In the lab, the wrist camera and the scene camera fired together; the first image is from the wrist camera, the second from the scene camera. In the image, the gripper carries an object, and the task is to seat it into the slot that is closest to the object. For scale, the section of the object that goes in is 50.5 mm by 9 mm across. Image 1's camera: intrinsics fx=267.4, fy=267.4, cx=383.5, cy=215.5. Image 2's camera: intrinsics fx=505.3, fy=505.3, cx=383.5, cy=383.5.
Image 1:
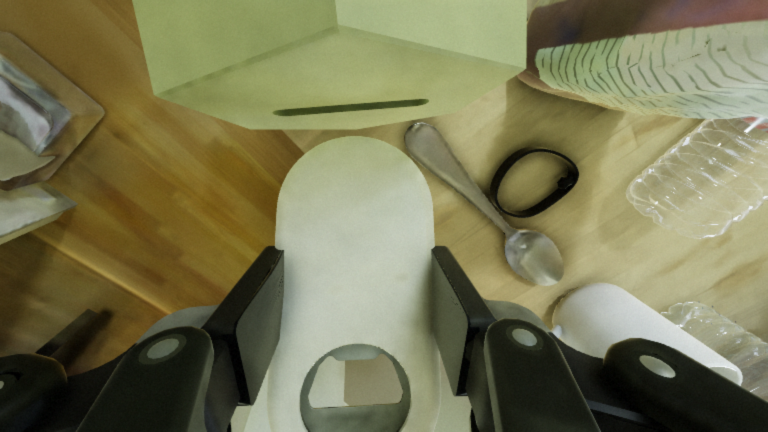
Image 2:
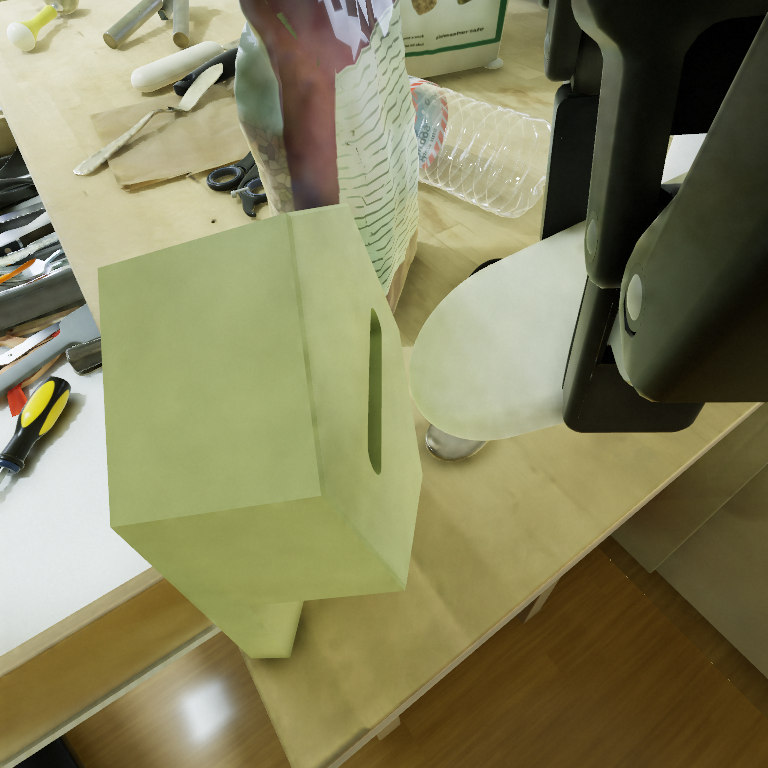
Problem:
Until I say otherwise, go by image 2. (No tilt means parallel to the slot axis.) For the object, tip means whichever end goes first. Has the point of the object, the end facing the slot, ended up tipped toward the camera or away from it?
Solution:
Away from it
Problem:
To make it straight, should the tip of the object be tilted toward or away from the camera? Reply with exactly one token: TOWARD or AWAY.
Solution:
TOWARD
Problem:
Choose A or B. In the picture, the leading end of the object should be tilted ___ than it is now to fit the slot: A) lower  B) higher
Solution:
B
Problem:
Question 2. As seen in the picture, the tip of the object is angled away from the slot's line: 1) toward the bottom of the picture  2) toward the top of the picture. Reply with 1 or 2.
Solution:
1
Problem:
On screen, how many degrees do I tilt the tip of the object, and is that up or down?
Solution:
9°, up
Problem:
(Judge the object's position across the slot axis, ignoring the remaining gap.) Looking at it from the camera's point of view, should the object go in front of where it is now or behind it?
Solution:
front
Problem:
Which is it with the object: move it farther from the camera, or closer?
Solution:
Move it closer to the camera, 1 mm.
